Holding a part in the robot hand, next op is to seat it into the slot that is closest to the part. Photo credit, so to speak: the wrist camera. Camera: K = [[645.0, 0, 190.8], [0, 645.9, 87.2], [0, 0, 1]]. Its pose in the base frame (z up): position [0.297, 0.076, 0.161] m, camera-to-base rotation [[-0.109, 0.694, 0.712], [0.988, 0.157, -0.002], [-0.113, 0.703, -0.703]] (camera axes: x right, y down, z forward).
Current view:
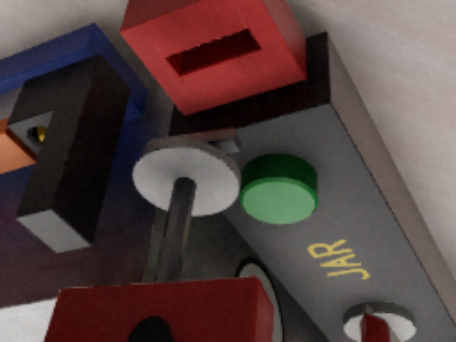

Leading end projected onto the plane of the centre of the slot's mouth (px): (206, 52)
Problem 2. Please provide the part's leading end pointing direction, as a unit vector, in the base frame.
[0.02, 0.03, -1.00]
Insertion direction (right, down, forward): [0.11, -0.70, 0.70]
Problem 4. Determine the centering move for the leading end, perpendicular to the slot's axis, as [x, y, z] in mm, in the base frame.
[0.2, 1.6, 0.0]
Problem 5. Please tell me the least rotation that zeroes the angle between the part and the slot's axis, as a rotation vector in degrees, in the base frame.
[-2, 1, 0]
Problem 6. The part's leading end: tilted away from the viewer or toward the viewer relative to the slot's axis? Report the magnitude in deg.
1° away
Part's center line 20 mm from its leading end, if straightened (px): (184, 202)
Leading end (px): (194, 137)
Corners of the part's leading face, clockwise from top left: (149, 137), (235, 124), (241, 136), (155, 148)
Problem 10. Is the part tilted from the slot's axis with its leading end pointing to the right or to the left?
Right
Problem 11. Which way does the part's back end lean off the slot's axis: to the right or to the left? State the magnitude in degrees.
2° left
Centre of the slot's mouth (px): (211, 53)
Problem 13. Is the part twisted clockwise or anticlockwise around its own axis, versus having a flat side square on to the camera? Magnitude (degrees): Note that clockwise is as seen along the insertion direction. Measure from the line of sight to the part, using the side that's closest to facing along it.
27° anticlockwise
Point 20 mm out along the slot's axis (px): (205, 103)
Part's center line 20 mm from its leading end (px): (182, 200)
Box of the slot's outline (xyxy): [165, 29, 260, 75]
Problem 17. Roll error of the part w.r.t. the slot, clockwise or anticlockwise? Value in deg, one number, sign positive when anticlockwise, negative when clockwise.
-9
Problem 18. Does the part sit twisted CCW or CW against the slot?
It sits twisted 9° CW.
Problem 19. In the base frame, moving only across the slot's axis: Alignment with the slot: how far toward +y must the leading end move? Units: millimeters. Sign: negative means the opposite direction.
1.6
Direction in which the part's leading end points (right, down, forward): [0.15, -0.68, 0.72]
